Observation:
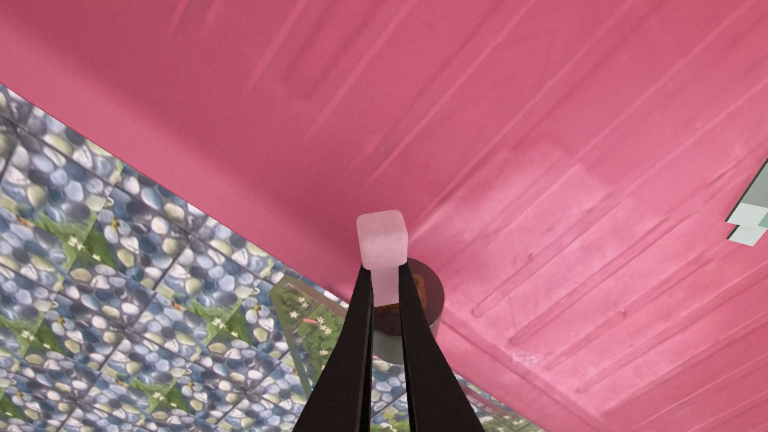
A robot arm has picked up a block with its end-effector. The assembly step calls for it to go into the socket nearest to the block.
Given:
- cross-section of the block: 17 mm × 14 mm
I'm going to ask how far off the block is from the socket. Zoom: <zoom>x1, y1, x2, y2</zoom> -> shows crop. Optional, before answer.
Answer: <zoom>320, 190, 490, 360</zoom>
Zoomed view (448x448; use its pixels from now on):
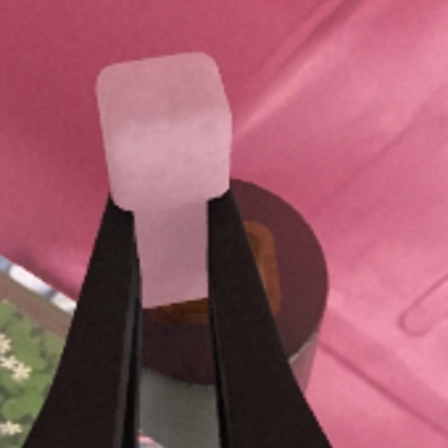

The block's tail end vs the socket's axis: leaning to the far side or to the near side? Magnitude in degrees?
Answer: 0°

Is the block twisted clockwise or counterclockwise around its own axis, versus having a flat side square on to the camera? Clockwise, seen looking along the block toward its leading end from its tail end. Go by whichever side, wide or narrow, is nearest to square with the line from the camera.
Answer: Counterclockwise

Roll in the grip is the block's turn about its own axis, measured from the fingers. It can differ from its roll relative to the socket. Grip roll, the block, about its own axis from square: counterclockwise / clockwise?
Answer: Counterclockwise

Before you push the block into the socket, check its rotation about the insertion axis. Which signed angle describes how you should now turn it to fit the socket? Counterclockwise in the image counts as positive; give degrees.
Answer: -9°

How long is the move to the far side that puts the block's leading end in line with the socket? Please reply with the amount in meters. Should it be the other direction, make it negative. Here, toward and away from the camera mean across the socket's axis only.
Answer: 0.0006

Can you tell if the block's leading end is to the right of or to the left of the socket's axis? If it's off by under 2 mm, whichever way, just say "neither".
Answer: Left
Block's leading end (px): (172, 271)
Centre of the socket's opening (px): (210, 271)
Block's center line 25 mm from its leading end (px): (167, 192)
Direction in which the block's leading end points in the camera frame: [0.03, 0.67, 0.74]
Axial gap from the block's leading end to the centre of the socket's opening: 0.0013 m
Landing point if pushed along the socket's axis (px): (172, 275)
